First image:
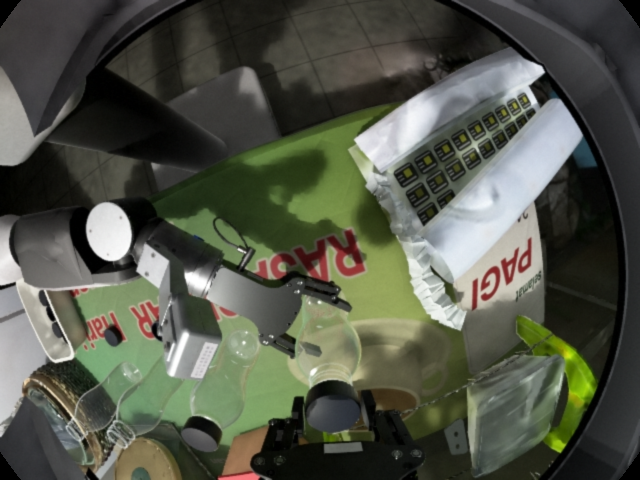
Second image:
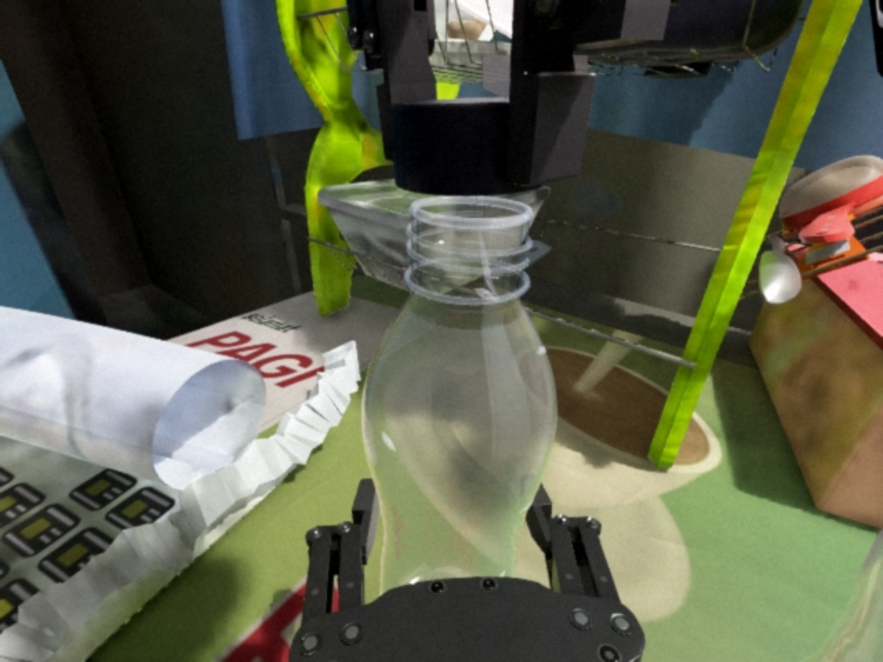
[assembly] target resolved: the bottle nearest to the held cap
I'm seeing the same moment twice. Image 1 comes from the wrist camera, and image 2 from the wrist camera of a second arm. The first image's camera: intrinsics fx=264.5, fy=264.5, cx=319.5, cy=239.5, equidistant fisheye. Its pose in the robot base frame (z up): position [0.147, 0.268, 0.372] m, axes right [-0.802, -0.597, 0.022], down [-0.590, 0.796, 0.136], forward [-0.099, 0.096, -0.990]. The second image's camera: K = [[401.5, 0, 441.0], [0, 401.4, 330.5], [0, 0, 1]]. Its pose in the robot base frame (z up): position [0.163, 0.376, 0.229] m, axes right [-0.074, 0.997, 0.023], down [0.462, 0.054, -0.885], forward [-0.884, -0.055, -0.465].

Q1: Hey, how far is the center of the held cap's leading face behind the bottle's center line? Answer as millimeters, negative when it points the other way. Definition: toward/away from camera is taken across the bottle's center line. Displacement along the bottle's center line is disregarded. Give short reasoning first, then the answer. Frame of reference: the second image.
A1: The second image: leading end at [472, 179], bottle at [470, 205]
The first image: leading end at [332, 400], bottle at [331, 395]
Let g be the gap along the axis, d the offset away from the second image's camera, and s the offset to the right in the second image
s ≈ 0.0 mm
In the second image it looks 6.4 mm out along the axis: 0.98 g + 0.18 d = 6.4
In the first image it looks -0.3 mm across the axis (right is positive): 0.75 d - 0.67 s = -0.3
Solving: g = 6.6 mm, d = -0.4 mm
Answer: -0.4

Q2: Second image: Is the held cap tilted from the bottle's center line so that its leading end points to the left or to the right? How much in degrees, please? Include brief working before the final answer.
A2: Leading end at [472, 179]
10 mm back along its center line: [472, 137]
If it were straight, that would be at [474, 137]
The difference has a component of 2.0 px to the left
At about 4.02 px/mm, that's 2.0 / 4.02 = 0.5 mm
Its tail end leans asin(0.5 / 10) = 3° that way, so its leading end points to the right
Answer: 3° right

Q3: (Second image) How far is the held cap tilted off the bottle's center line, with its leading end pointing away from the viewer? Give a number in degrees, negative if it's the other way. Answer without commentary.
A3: 3
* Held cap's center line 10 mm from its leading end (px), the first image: [332, 408]
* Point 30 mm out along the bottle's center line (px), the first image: [334, 421]
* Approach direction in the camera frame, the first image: [-0.02, -0.14, 0.99]
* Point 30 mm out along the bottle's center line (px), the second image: [477, 73]
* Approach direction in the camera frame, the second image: [-0.02, 0.89, 0.46]
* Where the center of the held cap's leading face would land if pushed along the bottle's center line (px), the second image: [470, 205]
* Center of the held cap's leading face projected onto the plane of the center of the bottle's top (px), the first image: [331, 394]
